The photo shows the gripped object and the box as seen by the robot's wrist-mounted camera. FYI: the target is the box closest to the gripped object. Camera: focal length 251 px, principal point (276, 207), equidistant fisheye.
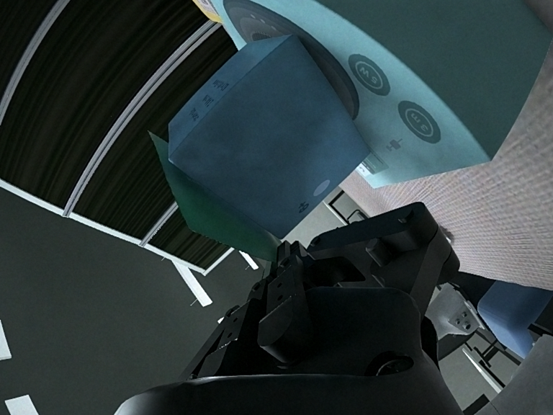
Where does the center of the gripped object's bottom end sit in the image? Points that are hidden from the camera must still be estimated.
(231, 201)

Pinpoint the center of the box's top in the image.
(220, 180)

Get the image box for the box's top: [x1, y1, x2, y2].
[166, 124, 282, 242]

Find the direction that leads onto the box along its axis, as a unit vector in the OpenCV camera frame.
[0.71, -0.70, -0.12]

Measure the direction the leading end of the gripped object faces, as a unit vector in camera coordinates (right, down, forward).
[0.70, -0.70, -0.12]

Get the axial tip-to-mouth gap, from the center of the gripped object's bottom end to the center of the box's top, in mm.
3.0

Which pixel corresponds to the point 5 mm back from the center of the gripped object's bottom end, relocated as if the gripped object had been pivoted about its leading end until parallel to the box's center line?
(225, 207)

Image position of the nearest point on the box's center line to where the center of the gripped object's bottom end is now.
(216, 183)

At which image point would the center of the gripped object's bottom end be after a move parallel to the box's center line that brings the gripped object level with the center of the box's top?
(234, 198)

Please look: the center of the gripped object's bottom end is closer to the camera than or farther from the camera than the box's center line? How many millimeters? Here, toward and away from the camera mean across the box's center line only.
Can't tell exactly from this view: somewhere between 19.0 mm closer and 5.0 mm closer. A closer look or another angle would help.

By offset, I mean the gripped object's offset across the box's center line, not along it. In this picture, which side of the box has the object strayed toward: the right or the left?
It has strayed toward the right.

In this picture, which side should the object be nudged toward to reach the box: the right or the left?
It should be nudged toward the left.

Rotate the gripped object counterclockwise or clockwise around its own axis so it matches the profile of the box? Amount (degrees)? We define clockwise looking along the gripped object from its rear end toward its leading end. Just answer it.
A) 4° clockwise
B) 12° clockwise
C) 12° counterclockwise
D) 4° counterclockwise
C
